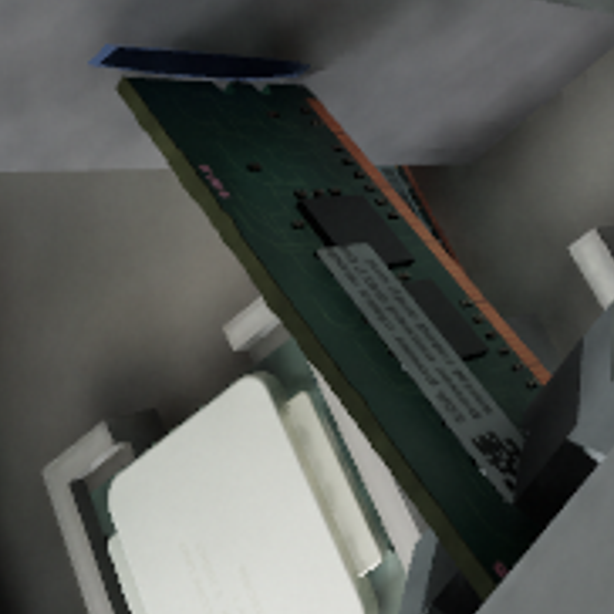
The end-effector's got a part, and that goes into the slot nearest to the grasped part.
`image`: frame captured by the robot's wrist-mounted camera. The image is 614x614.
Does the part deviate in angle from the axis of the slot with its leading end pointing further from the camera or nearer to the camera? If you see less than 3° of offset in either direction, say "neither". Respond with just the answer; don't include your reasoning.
further

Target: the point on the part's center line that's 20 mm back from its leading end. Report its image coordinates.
(320, 216)

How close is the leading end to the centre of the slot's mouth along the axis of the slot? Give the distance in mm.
1.0 mm

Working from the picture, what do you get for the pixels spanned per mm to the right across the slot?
9.3

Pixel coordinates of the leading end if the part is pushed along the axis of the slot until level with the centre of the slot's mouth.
(214, 78)

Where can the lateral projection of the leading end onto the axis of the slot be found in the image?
(212, 73)

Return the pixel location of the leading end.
(218, 85)

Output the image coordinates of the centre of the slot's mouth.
(208, 65)

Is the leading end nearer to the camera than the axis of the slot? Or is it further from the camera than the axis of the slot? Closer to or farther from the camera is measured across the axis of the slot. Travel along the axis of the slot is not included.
further

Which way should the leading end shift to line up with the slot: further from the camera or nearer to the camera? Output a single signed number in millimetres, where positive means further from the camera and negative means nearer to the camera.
-3.7

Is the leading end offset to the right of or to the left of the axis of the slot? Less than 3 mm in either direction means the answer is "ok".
ok

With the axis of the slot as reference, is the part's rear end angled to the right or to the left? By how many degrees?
10° right

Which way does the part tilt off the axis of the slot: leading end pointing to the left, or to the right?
left

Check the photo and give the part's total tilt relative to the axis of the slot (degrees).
13
